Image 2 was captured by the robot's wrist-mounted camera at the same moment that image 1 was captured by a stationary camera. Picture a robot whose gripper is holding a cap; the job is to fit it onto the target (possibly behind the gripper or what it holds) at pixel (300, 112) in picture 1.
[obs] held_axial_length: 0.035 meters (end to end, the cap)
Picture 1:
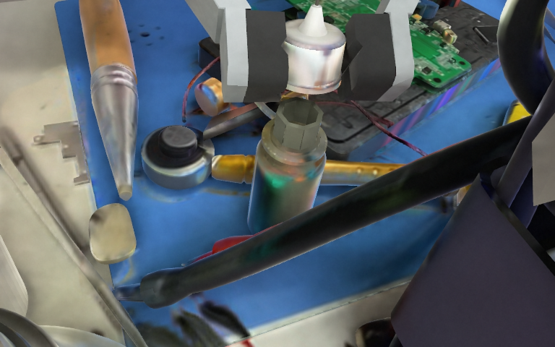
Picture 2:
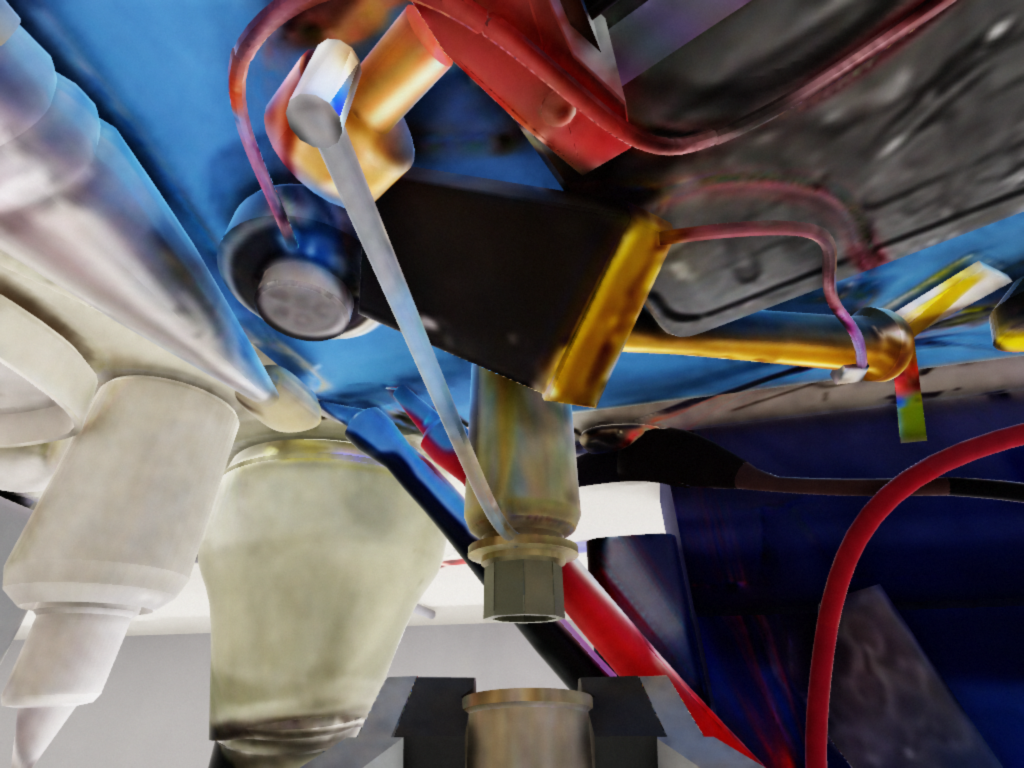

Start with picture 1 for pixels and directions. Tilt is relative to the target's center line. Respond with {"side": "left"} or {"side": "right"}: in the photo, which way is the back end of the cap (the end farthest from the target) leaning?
{"side": "left"}

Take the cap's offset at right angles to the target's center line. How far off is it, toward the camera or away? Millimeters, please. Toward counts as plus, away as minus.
-3 mm

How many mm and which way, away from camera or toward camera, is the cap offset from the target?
3 mm away from the camera.

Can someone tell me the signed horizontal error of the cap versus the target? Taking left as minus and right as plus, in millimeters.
-1 mm

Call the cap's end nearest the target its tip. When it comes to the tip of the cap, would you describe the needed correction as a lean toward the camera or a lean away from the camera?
Away

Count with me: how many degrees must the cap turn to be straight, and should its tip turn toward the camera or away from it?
9 degrees, away from the camera.

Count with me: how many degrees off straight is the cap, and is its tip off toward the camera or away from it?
9 degrees, toward the camera.
